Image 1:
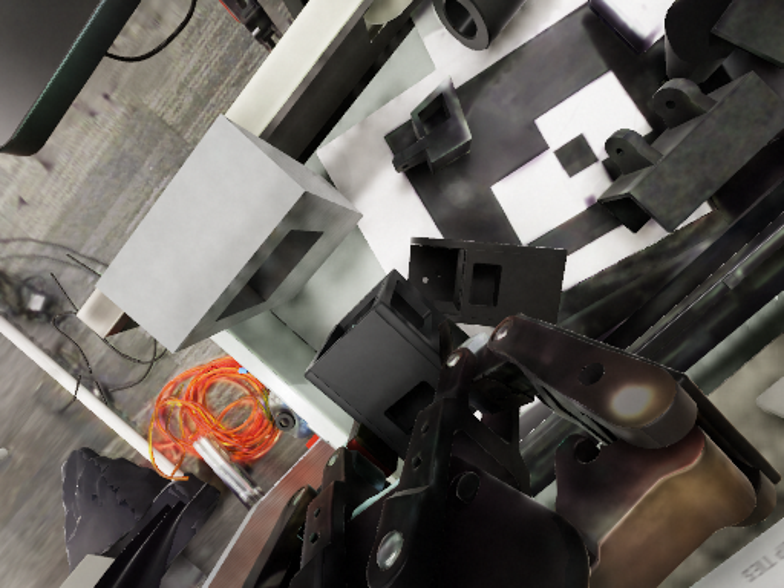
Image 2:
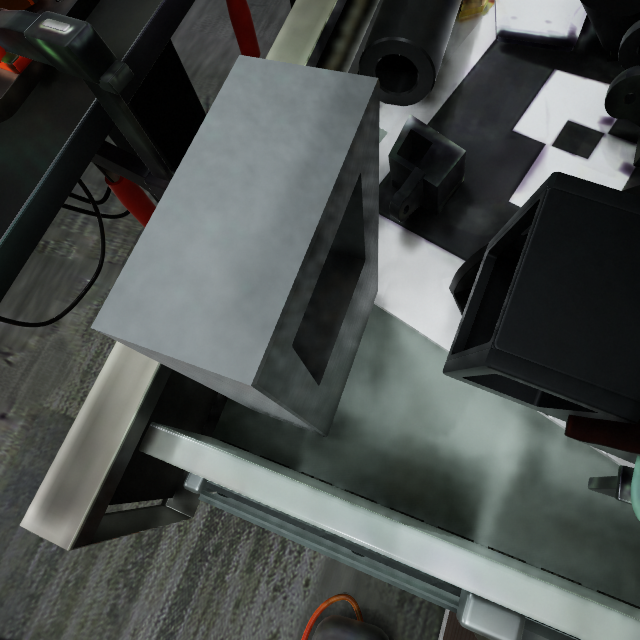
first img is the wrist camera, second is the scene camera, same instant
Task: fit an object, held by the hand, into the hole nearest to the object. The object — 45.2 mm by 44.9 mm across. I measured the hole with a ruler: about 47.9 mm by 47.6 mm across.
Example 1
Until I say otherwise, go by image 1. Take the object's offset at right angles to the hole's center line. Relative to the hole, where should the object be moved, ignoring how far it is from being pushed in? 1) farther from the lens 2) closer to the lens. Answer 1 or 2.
1
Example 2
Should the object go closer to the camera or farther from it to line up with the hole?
Farther
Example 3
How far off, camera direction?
10 mm too close to the camera.
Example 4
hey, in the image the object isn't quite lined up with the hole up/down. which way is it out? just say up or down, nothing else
up
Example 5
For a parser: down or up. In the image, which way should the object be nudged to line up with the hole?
down
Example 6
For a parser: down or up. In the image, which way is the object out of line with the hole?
up
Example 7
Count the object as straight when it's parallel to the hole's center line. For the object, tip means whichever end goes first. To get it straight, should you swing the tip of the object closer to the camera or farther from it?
farther
